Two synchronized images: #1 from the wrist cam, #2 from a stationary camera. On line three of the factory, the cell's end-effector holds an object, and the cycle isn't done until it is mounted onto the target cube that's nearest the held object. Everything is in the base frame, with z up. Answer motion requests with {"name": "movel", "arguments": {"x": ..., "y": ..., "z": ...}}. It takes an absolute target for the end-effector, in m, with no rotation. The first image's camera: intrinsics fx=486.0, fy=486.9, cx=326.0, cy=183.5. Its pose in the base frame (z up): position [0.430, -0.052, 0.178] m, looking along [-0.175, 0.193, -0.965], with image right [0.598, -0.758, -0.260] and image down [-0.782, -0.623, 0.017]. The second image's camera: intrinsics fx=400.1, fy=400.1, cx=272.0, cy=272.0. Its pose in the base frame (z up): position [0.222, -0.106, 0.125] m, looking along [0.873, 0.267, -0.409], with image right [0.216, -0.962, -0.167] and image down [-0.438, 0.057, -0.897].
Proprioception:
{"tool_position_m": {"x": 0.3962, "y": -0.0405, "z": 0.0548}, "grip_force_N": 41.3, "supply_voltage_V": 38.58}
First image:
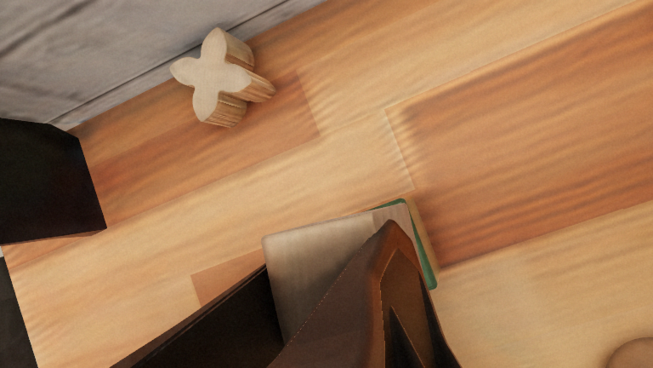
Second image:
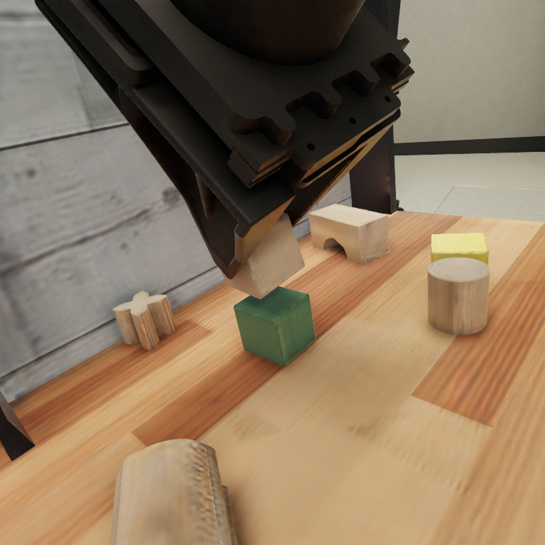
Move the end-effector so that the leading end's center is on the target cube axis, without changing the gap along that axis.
{"name": "movel", "arguments": {"x": 0.3960, "y": -0.0409, "z": 0.0548}}
